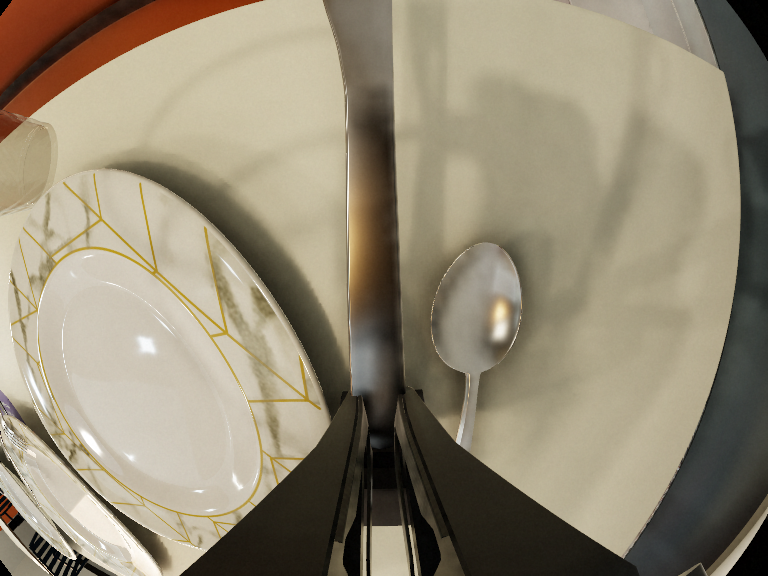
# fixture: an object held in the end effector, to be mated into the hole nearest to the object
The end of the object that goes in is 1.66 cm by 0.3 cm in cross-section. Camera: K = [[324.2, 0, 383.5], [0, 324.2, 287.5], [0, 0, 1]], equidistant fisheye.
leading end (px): (380,445)
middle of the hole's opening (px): (386,459)
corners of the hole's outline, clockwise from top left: (354,452), (418,450), (420,466), (352,468)
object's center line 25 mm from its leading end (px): (377,393)
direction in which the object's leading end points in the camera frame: [0.03, 0.91, 0.42]
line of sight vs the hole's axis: 46 deg
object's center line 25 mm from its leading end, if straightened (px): (377,383)
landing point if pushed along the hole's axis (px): (381,452)
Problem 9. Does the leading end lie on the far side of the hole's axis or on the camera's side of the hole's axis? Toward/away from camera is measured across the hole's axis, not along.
far side
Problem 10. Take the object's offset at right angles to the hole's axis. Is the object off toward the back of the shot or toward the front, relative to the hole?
Toward the back
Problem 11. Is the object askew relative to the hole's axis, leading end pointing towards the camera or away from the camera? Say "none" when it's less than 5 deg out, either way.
away
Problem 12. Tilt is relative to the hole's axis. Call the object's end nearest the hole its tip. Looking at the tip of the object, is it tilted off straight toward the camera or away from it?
Away
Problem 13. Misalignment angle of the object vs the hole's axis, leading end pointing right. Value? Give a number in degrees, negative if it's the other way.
0
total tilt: 11 deg
